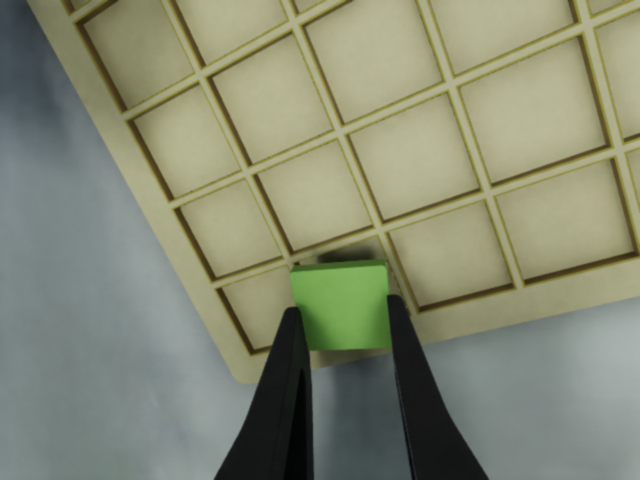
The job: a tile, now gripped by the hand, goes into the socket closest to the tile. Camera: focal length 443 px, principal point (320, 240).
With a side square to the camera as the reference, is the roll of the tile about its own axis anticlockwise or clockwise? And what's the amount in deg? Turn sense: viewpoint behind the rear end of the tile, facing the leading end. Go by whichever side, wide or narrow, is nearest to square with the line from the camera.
Anticlockwise, 16°
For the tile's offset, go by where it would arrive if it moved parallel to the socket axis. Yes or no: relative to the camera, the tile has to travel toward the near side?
No
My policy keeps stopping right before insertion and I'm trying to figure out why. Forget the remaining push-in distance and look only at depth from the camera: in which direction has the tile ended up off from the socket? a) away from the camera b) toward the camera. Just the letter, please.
b
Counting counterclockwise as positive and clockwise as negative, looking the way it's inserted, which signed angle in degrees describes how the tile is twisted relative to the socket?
-16°
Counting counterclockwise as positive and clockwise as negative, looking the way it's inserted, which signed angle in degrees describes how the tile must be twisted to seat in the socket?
16°
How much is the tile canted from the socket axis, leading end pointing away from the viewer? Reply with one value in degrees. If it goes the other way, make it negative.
-1
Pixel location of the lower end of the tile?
(344, 303)
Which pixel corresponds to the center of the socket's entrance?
(351, 288)
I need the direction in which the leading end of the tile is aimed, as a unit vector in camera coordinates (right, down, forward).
[0.14, -0.40, 0.90]
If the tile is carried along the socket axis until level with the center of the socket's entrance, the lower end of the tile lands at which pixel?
(352, 283)
